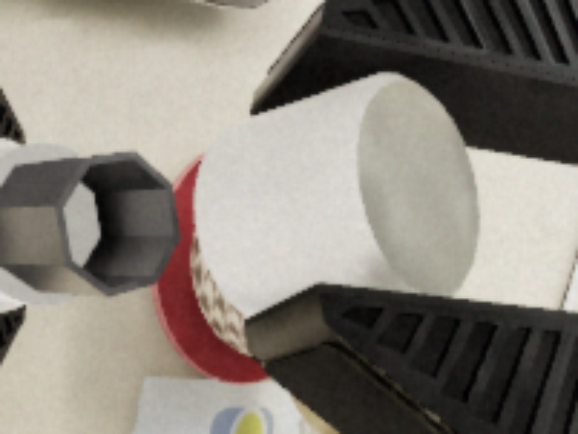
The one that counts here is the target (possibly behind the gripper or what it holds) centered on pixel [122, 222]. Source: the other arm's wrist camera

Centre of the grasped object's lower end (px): (274, 222)
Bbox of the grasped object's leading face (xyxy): [194, 119, 340, 328]

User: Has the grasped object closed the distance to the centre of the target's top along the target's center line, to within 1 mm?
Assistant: No
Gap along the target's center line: 34 mm
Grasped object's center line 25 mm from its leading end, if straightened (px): (415, 219)
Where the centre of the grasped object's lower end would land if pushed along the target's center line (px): (134, 224)

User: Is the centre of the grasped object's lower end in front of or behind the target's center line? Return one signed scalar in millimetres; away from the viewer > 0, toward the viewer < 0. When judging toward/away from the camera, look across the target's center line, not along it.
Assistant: 2

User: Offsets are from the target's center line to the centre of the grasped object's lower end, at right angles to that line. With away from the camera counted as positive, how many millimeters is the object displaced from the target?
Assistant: 2 mm

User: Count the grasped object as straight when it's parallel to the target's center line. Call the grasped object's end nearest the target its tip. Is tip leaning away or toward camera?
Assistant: toward

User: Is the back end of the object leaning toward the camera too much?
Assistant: No

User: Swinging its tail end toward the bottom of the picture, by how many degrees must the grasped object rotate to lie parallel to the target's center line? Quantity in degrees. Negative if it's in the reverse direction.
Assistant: 9

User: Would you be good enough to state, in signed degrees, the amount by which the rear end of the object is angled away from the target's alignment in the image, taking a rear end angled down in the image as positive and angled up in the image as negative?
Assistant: -9°
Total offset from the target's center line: 3 mm
